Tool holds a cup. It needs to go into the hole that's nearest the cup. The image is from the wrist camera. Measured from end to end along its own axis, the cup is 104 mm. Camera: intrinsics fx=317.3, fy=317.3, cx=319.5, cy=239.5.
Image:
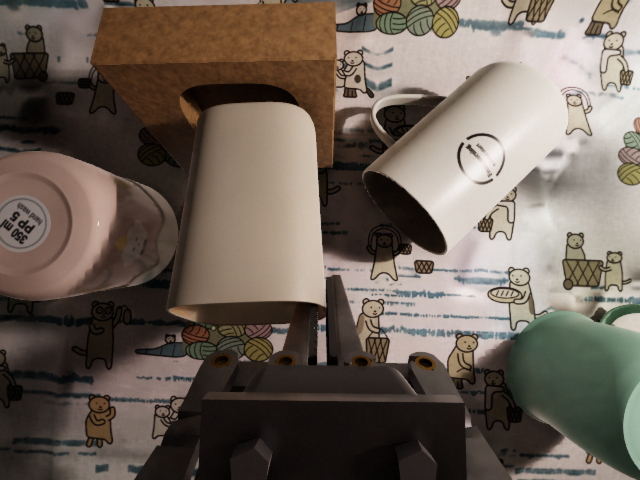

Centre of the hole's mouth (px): [247, 125]
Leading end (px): [261, 141]
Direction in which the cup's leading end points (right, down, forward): [-0.04, -0.93, 0.37]
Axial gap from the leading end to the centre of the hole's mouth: 10.9 mm
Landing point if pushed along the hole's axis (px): [262, 126]
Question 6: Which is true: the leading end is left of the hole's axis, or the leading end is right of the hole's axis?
Right
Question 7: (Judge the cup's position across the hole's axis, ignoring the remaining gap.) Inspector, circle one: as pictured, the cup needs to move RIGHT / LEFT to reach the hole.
Left
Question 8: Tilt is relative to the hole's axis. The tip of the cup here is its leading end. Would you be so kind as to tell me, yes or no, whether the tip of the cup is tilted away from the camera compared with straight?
Yes
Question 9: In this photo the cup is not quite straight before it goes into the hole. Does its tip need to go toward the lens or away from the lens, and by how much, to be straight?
Toward the lens, 5.5°
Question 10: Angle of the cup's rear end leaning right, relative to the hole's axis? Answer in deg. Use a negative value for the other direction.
0.4
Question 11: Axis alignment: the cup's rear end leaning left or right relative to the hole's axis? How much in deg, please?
Right, 0.4°
